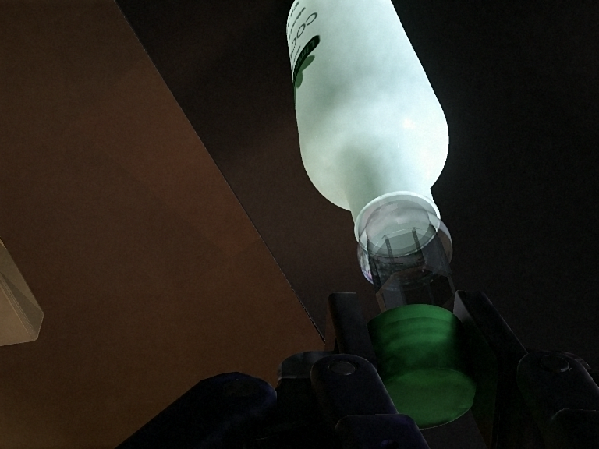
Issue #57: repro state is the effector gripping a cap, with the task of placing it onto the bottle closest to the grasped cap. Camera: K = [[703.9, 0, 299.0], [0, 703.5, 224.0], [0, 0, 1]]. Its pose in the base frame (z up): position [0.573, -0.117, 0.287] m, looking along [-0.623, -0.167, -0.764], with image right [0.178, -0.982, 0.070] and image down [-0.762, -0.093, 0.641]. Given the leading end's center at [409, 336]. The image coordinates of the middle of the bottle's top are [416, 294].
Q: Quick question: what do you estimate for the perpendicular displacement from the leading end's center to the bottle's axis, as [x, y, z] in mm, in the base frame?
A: [-0.6, -5.0, 0.0]
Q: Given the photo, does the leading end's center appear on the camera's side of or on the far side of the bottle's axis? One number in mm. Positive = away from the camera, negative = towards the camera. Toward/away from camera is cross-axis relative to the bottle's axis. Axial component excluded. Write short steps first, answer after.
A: Leading end at [409, 336], bottle at [416, 294]
Gap along the axis ≈ 14.9 mm
Pushed straight on, it lands at [398, 291]
Its miss has a component of 7.4 px towards the camera
Scale that way ≈ 2.72 px/mm
Offset = 7.4 / 2.72 = 2.7 mm
Final answer: -2.7
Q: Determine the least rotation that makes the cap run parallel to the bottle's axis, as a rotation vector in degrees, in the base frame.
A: [1, 4, 0]
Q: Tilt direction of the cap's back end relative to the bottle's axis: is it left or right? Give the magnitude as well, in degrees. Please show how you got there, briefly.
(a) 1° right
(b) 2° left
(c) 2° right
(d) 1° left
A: Leading end at [409, 336]
10 mm back along its center line: [416, 372]
If it were straight, that would be at [418, 370]
The difference has a component of 2.0 px left
At about 4.48 px/mm, that's 2.0 / 4.48 = 0.4 mm
Its back end leans asin(0.4 / 10) = 2° that way, so its leading end points right
Final answer: b
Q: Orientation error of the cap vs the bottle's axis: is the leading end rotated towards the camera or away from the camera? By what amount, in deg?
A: 3° towards
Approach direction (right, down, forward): [-0.07, -0.64, 0.76]
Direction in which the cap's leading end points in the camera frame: [-0.04, -0.69, 0.72]
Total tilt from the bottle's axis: 4°
